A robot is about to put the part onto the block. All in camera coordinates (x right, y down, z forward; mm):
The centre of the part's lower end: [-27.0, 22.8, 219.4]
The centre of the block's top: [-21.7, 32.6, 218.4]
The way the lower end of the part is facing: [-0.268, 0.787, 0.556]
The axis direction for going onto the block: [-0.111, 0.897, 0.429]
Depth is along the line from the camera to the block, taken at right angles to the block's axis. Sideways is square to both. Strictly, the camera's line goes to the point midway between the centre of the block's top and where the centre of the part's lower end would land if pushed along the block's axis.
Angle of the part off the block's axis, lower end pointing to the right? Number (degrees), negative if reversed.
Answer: -9
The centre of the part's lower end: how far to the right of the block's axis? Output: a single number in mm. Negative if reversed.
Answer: -5.8
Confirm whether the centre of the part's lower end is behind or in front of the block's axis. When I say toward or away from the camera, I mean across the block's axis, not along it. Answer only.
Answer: Behind
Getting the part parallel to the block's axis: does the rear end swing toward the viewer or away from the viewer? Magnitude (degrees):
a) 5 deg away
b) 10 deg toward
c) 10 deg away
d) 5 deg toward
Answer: c
